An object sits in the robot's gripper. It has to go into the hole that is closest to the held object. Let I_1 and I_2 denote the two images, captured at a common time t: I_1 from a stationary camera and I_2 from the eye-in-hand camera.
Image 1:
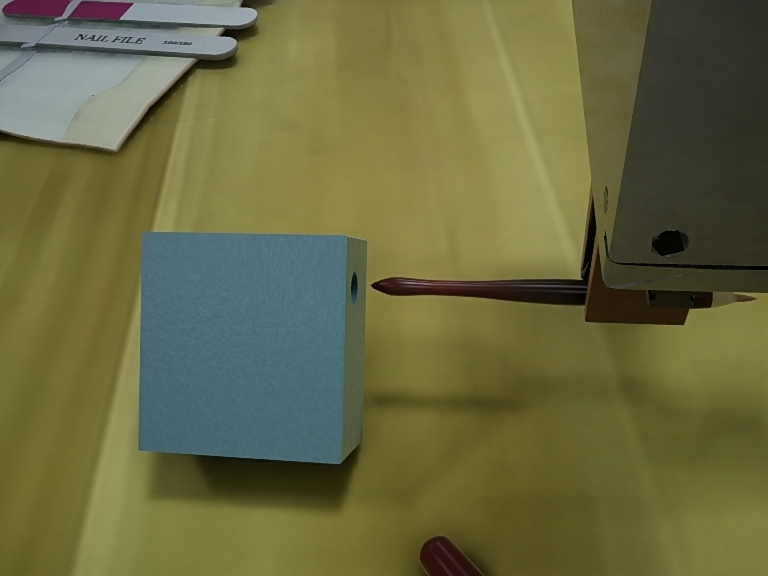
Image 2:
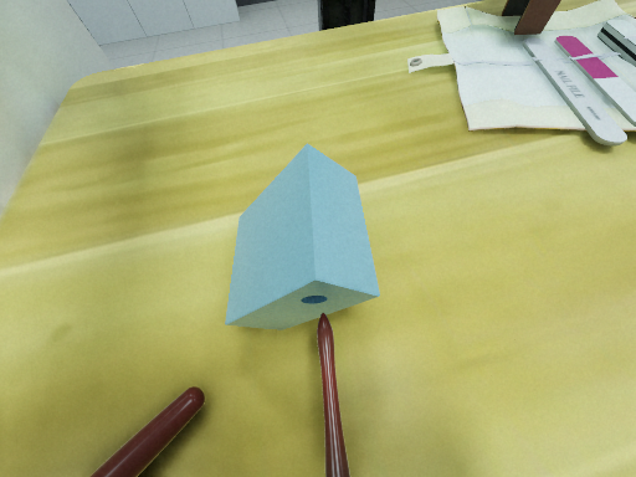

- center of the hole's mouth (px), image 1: (354, 288)
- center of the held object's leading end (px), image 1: (370, 285)
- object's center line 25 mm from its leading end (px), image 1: (453, 288)
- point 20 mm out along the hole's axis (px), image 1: (421, 289)
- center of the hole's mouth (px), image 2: (314, 299)
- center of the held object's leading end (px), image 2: (323, 312)
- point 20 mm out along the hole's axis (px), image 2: (317, 361)
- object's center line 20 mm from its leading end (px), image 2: (328, 376)
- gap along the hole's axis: 4.3 mm
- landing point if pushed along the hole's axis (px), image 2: (322, 300)
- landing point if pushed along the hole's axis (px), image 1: (356, 285)
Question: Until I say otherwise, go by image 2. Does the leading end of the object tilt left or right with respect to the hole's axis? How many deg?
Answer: 1° left
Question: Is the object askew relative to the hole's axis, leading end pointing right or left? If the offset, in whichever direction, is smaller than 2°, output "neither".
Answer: neither
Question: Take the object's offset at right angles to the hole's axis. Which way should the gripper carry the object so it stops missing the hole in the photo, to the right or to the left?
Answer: It should carry it to the left.
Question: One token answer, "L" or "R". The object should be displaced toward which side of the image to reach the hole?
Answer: L
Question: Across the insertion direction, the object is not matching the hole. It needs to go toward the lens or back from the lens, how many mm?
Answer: Toward the lens, 1.5 mm.
